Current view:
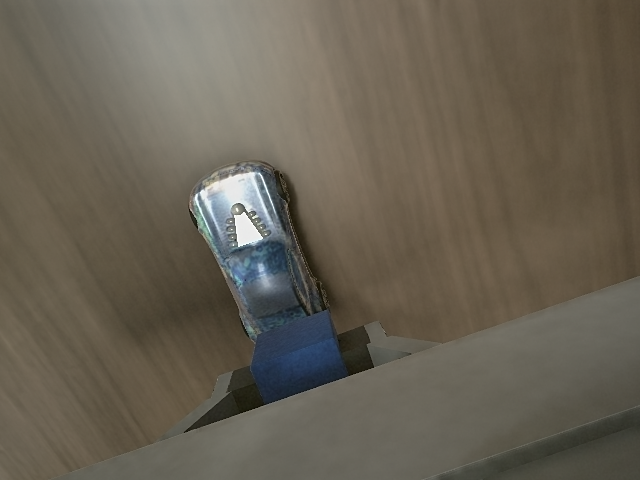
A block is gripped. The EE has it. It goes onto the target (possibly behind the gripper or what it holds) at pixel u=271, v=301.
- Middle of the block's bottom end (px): (305, 355)
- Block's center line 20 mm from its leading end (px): (306, 383)
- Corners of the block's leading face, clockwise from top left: (256, 334), (328, 308), (352, 375), (283, 400)
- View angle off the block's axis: 24 degrees
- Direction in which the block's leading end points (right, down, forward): [-0.05, -0.18, 0.98]
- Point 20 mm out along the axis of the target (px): (268, 333)
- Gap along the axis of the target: 0.0154 m
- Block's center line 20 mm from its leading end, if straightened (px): (306, 397)
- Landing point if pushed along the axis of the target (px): (304, 328)
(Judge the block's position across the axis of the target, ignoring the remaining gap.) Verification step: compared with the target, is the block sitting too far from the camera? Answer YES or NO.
YES
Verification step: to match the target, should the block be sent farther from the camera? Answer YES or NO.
NO
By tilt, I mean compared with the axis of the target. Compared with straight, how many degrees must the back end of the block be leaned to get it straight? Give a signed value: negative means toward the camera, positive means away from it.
+13°
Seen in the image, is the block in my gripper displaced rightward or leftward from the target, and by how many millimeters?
Rightward, 12.0 mm
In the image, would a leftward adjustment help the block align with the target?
Yes
